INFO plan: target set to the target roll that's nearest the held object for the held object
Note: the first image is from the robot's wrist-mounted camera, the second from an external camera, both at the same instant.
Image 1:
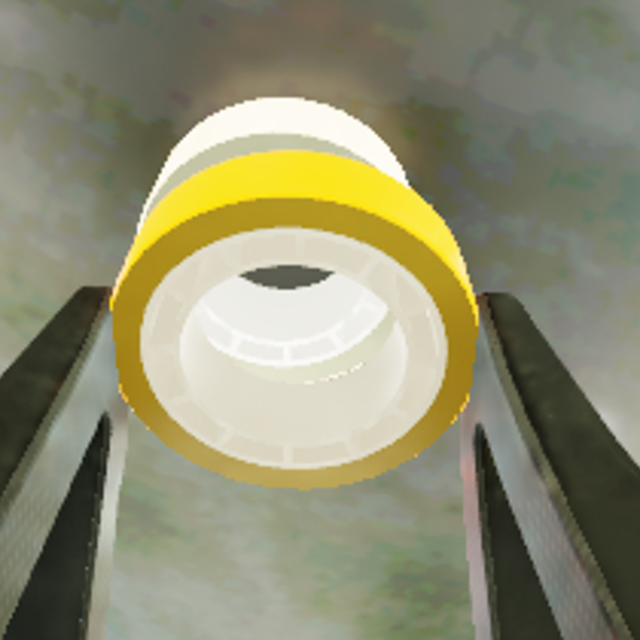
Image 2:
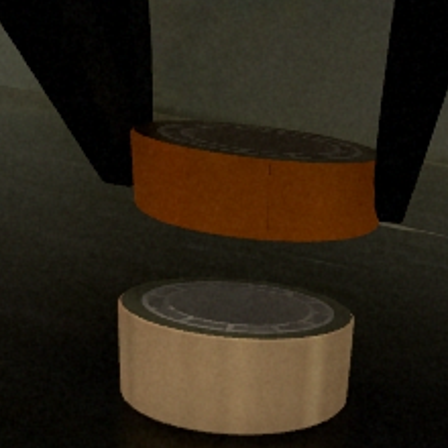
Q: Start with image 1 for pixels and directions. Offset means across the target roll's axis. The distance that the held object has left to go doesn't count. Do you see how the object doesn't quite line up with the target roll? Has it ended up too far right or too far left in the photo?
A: It's ended up too far right.

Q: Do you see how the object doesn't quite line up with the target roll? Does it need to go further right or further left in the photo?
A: It needs to go further left.

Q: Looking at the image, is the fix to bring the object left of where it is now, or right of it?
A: The fix is to bring it left.

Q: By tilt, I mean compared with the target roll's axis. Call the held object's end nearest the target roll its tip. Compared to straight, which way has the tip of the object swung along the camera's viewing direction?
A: Toward the camera

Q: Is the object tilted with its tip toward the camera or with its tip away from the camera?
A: It's tilted 4° with its tip toward the camera.

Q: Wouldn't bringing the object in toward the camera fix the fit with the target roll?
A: No
